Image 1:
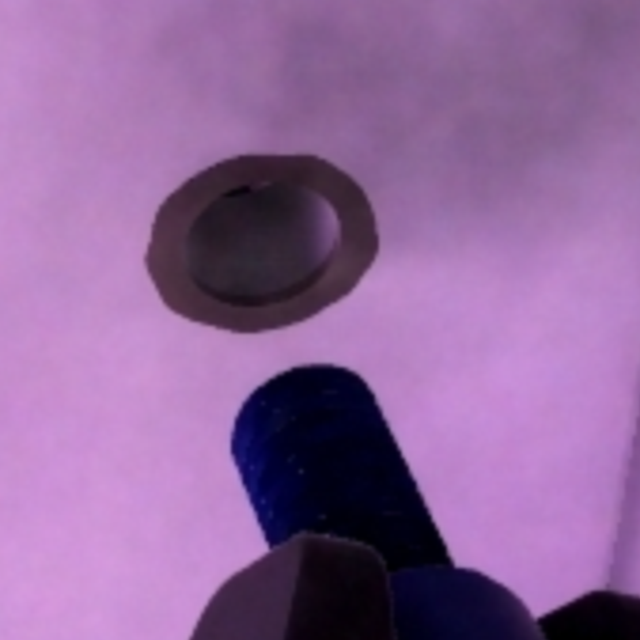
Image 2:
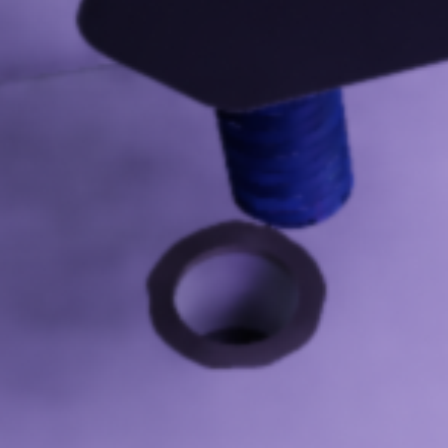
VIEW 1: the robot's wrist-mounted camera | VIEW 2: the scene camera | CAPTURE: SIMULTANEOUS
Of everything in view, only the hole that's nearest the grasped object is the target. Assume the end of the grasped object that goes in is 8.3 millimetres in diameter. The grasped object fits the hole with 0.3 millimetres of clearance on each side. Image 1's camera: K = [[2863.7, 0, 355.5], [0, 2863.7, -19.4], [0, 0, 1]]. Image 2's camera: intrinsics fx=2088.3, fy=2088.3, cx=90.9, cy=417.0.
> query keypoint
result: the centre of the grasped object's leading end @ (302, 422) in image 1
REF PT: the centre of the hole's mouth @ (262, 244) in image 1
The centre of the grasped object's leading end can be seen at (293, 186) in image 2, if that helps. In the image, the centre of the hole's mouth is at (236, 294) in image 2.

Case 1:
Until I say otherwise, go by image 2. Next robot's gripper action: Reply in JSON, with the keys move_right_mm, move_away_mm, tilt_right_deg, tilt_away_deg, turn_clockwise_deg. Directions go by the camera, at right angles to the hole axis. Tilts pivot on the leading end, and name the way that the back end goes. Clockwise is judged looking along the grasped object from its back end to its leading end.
{"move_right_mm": -3.7, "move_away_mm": -1.4, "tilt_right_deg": 8, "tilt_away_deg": 0, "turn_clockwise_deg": 0}
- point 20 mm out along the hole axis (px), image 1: (334, 500)
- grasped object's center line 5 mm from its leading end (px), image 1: (324, 477)
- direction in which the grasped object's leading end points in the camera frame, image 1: [-0.25, -0.44, 0.86]
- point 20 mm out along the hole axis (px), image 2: (237, 101)
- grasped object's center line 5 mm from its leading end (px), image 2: (284, 136)
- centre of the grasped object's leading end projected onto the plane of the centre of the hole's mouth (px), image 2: (289, 279)
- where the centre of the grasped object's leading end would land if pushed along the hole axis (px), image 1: (267, 298)
